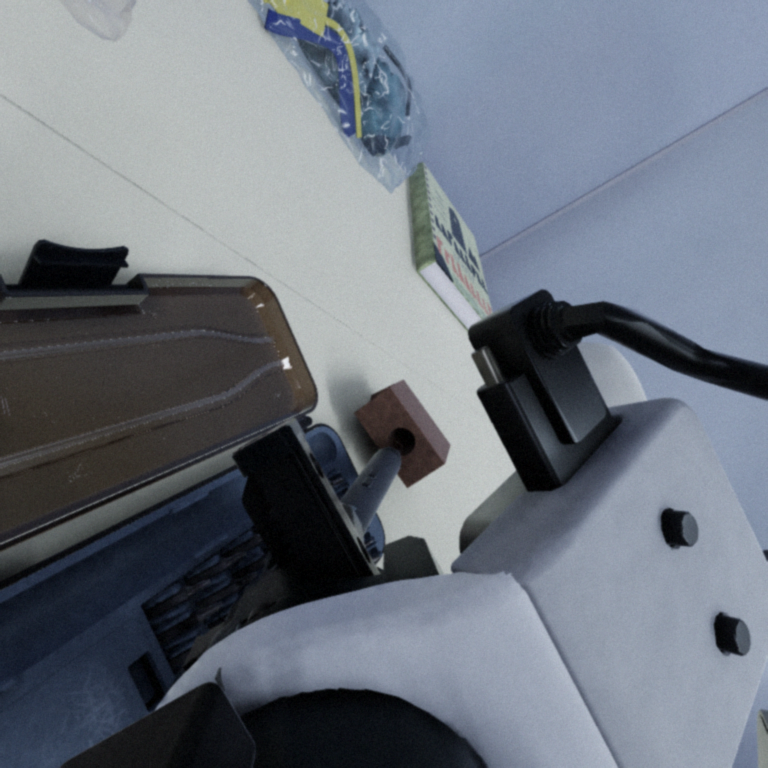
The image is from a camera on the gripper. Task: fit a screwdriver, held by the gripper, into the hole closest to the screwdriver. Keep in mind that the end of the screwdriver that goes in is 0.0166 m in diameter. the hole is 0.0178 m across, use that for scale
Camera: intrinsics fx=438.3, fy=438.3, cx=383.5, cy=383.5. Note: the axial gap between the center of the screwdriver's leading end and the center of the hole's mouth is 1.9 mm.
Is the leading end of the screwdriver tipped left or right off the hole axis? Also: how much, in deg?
1.7° right
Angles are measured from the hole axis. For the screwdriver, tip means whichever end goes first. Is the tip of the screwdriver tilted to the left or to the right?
The tip is tilted to the right.
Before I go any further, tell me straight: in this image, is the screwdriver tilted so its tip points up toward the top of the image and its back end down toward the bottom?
Yes
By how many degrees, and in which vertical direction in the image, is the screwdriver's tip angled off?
6.0° up
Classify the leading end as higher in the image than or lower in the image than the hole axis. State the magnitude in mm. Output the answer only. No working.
3.4 mm lower
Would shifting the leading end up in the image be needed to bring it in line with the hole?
Yes
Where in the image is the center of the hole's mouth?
[401, 441]
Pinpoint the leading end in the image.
[395, 447]
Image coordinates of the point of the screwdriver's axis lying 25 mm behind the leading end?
[385, 463]
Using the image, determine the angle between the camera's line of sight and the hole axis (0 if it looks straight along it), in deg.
17.1
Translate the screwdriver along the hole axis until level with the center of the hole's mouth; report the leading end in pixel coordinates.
[396, 446]
